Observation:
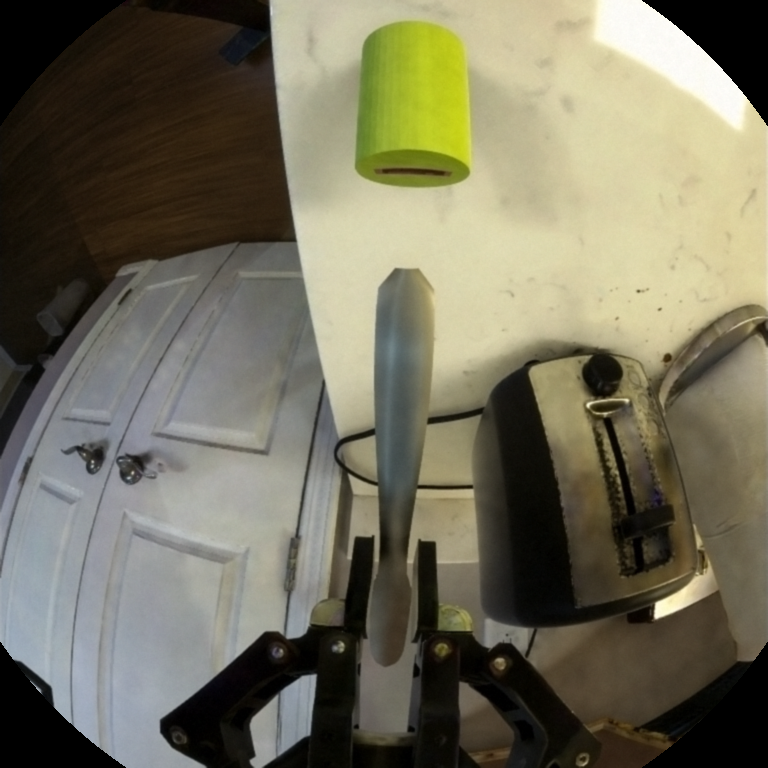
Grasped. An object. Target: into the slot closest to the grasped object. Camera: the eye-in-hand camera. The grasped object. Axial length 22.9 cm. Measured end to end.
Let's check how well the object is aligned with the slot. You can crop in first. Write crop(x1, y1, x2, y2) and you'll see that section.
crop(150, 100, 610, 560)
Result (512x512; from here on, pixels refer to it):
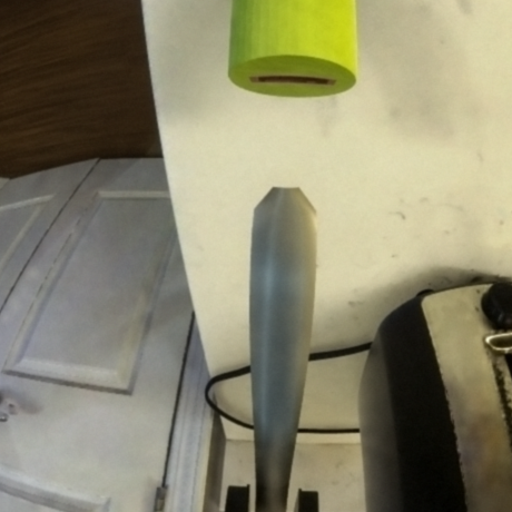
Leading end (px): (286,186)
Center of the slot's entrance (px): (292,79)
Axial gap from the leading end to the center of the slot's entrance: 30.3 mm
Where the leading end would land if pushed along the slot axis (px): (289,76)
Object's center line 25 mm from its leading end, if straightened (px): (282,282)
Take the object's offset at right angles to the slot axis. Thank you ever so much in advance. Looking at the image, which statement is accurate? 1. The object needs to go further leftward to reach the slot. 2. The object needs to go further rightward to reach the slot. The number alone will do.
2
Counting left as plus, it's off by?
0.9 mm
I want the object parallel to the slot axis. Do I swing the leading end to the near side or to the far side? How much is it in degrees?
1° to the near side
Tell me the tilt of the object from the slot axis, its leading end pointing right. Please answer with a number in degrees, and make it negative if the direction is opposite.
0
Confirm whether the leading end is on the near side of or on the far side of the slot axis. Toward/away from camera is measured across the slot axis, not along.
Near side
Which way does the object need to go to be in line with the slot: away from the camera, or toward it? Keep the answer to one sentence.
It needs to go away from the camera.
